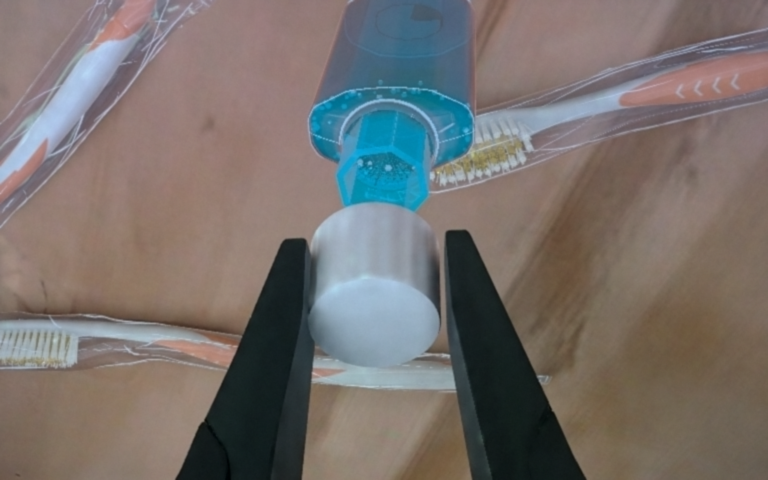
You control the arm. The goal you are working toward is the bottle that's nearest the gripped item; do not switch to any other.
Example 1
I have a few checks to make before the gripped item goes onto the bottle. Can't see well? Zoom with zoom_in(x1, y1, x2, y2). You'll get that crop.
zoom_in(210, 130, 540, 460)
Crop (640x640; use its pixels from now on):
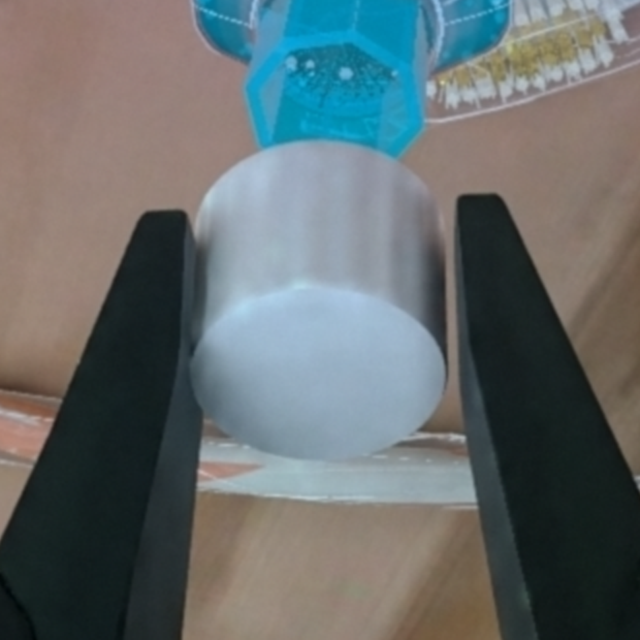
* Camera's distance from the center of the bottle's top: 15.8 cm
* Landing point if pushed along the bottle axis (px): (334, 147)
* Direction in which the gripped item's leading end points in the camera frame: [0.00, -0.67, 0.74]
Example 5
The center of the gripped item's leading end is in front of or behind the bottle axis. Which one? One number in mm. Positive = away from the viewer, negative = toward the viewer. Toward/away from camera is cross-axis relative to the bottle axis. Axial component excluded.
5
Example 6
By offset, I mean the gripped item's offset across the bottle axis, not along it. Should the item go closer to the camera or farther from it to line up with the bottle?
Closer
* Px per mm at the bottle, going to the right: 10.2
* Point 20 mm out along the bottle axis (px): (315, 227)
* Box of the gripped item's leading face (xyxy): [196, 137, 445, 321]
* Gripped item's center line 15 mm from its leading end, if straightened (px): (303, 338)
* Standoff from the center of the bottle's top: 15 mm
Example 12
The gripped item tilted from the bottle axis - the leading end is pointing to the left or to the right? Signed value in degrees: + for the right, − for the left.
-5.4
